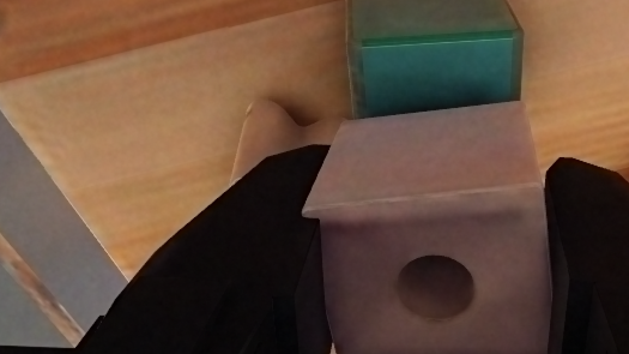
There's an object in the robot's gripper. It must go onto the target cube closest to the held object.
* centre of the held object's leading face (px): (443, 187)
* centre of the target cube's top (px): (439, 114)
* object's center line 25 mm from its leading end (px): (437, 278)
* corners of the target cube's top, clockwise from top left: (347, 42), (526, 31), (517, 176), (361, 189)
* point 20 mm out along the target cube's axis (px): (454, 186)
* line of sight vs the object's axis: 29°
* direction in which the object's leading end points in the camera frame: [0.04, -0.40, 0.92]
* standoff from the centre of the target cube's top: 8 mm
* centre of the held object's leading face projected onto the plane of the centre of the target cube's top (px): (437, 158)
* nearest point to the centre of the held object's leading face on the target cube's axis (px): (445, 142)
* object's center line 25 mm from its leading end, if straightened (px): (465, 299)
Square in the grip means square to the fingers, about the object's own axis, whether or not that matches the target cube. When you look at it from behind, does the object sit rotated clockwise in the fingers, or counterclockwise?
counterclockwise
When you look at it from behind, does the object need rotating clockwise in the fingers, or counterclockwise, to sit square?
clockwise
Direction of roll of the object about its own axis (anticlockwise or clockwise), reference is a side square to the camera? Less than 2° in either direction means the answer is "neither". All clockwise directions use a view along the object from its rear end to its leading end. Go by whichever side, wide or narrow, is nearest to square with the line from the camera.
anticlockwise
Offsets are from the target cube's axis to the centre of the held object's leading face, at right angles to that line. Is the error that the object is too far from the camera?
Yes
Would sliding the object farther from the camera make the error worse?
Yes
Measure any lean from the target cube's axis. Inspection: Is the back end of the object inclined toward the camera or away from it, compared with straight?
The back end is inclined 11° toward the camera.
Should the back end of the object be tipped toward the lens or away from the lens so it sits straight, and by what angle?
Away from the lens, 11°
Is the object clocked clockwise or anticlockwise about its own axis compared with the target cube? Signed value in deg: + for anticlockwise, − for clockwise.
7
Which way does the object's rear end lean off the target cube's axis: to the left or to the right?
left
